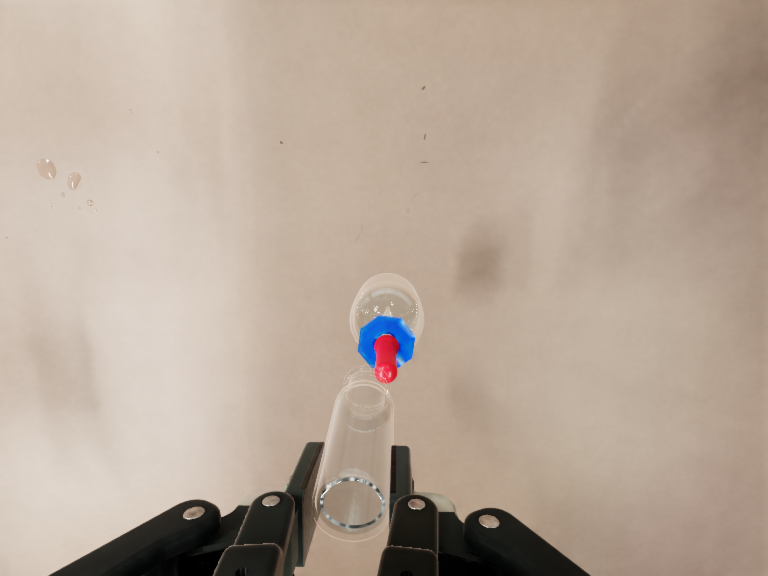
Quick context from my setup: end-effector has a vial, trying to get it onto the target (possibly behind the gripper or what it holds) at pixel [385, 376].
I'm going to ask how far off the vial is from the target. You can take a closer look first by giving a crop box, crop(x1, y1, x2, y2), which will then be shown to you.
crop(320, 350, 420, 450)
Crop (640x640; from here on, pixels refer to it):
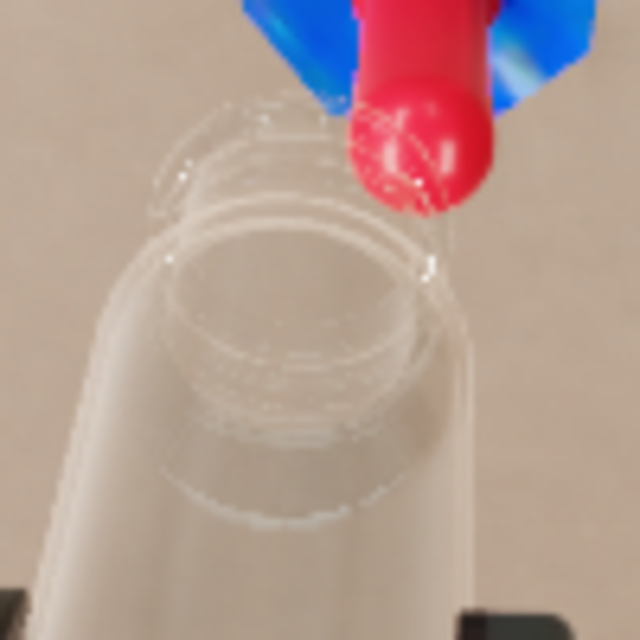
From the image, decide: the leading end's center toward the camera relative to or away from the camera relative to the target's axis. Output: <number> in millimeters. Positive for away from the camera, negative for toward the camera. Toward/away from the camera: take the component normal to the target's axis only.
-3
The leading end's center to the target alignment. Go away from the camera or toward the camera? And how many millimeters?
Away, 3 mm
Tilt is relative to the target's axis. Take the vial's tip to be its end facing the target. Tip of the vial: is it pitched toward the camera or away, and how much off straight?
Toward, 6°
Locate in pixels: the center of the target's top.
[421, 168]
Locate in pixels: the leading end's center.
[301, 219]
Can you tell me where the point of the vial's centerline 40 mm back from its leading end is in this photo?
[258, 574]
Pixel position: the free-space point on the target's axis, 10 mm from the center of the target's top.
[419, 224]
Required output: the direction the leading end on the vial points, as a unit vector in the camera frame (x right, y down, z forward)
[0.03, -0.32, 0.95]
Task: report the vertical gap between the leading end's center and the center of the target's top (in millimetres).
16 mm
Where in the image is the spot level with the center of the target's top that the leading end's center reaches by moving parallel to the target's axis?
[313, 129]
